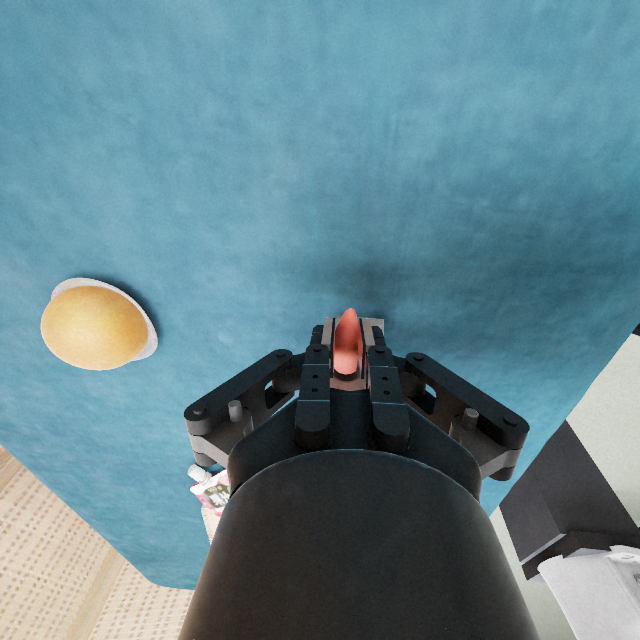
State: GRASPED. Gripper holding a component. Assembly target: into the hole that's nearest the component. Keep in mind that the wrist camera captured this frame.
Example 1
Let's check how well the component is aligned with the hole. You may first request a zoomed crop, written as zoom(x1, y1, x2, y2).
zoom(280, 260, 410, 390)
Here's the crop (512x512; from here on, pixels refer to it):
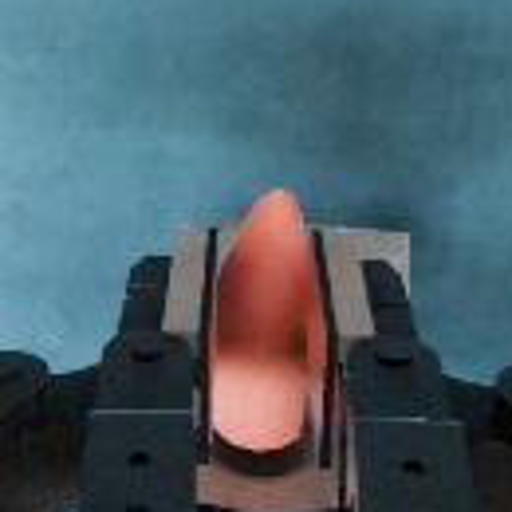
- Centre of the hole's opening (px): (258, 437)
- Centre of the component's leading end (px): (258, 418)
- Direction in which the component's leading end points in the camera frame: [0.00, 0.83, 0.55]
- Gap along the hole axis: 2.6 mm
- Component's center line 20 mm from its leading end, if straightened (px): (261, 331)
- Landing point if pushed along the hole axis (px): (258, 429)
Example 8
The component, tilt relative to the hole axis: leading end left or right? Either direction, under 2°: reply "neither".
neither
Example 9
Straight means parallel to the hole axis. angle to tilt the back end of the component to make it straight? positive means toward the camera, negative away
+3.0°
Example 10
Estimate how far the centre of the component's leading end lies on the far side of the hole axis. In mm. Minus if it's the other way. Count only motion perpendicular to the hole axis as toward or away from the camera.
+2.1
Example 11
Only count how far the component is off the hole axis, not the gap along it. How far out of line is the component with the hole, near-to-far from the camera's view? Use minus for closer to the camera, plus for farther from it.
+2.1 mm
